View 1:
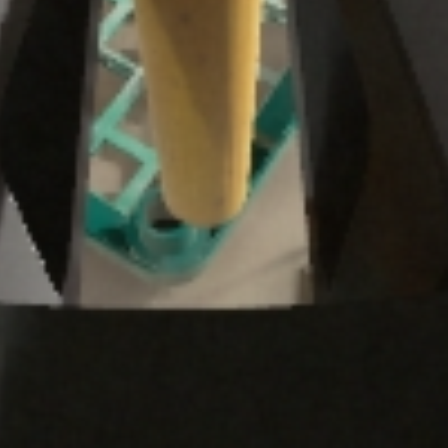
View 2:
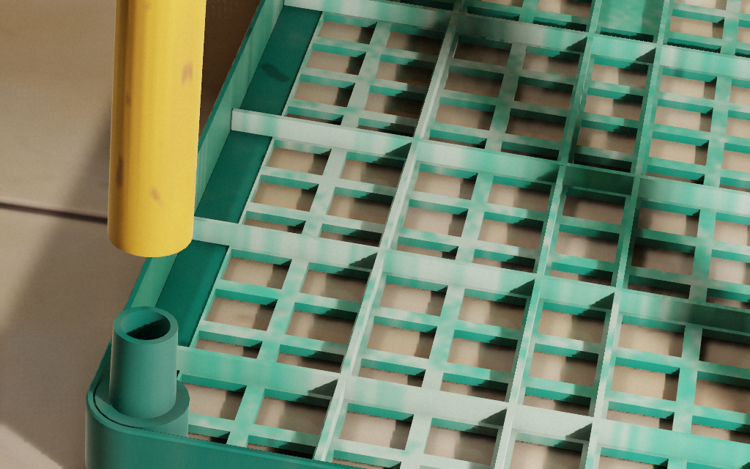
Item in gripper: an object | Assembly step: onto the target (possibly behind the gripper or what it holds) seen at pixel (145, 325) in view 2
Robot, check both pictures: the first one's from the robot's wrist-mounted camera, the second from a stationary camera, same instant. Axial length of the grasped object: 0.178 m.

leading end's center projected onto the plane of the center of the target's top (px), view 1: (203,223)
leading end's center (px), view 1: (204,190)
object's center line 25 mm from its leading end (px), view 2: (154,140)
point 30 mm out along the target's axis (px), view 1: (162,181)
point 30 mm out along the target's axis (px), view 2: (150,221)
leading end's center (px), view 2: (149,233)
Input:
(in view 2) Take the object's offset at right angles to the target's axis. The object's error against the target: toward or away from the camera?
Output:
Toward
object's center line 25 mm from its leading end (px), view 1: (203,158)
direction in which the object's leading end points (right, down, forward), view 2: [-0.09, 0.84, 0.54]
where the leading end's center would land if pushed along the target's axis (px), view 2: (144,351)
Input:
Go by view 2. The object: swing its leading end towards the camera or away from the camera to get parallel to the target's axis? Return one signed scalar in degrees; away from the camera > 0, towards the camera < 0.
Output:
1.1
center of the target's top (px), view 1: (165,211)
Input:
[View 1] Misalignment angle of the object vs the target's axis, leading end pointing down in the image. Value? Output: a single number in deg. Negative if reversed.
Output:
0.5
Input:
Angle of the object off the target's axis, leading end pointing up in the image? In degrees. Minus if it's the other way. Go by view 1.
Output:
-0.5
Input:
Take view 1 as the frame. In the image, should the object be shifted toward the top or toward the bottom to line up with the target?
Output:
Toward the top
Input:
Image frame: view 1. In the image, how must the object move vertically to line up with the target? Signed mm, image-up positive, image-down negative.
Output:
+3.7 mm
